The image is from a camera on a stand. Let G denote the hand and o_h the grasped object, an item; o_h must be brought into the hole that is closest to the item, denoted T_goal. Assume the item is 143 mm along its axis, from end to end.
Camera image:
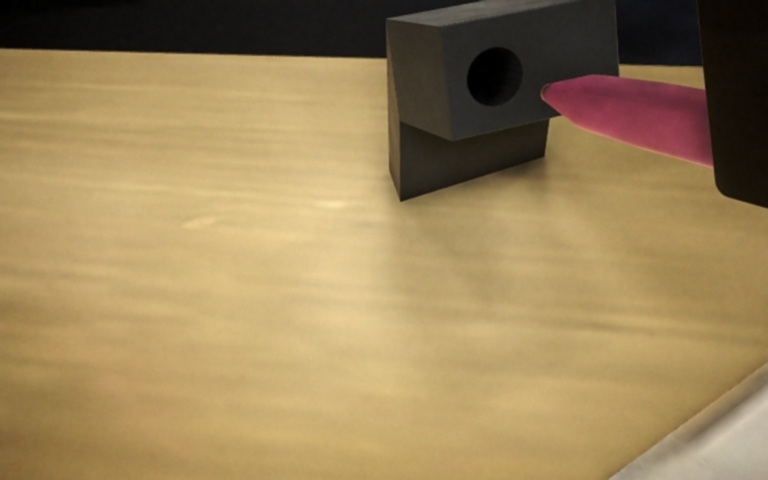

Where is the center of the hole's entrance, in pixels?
[495, 76]
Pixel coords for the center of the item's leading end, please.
[546, 92]
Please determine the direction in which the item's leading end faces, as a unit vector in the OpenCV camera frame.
[-0.43, -0.26, 0.87]
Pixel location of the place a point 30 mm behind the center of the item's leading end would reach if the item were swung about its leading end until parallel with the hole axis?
[647, 116]
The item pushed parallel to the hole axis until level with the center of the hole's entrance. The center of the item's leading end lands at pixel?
[493, 79]
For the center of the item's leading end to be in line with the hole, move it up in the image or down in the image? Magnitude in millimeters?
Up, 0.6 mm
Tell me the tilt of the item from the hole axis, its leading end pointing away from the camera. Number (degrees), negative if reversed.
-4
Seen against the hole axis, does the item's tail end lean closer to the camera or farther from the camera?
Farther
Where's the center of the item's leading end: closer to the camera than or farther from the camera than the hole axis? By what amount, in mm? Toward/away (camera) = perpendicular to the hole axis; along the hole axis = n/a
Closer, 0.2 mm
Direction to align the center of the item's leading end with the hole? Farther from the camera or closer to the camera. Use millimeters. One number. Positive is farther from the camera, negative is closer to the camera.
0.2
